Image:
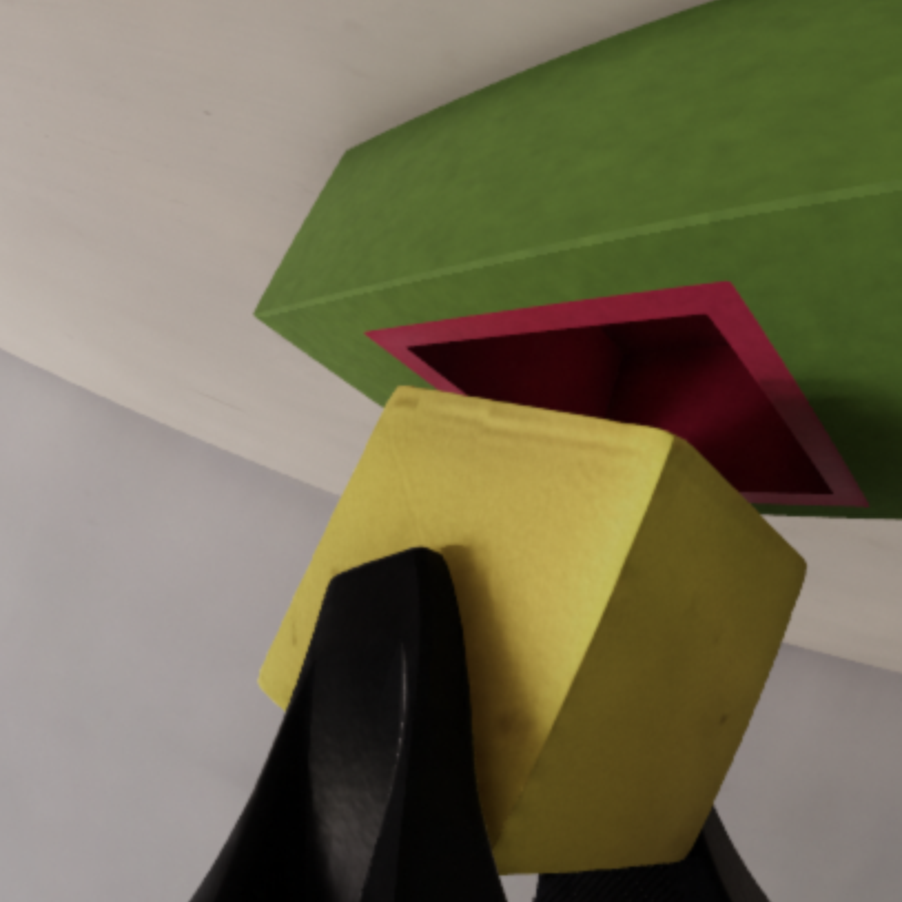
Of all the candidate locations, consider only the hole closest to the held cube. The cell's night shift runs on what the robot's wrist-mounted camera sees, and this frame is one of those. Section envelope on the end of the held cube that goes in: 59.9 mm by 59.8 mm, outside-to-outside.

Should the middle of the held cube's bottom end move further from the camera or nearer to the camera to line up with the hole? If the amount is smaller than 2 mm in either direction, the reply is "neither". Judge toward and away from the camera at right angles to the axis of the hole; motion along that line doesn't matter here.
nearer

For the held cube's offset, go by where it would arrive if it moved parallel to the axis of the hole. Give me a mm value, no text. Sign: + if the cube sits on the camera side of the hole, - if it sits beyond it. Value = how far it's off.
-3
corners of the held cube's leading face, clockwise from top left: (396, 382), (676, 429), (811, 564), (576, 504)
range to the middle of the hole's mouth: 13.4 cm
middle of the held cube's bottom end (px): (610, 478)

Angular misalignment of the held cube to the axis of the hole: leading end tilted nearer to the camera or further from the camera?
nearer
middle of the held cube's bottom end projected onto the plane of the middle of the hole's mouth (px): (625, 429)
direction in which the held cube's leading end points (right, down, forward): [0.40, -0.87, 0.28]
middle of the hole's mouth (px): (628, 423)

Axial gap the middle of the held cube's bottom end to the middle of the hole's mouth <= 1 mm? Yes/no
no
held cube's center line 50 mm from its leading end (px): (497, 737)
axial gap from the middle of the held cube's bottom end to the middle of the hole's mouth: 10 mm
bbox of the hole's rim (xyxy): [405, 311, 834, 494]
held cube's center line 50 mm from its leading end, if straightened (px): (524, 751)

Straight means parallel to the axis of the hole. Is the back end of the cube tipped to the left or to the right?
left
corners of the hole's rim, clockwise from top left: (405, 347), (705, 311), (834, 494), (584, 485)
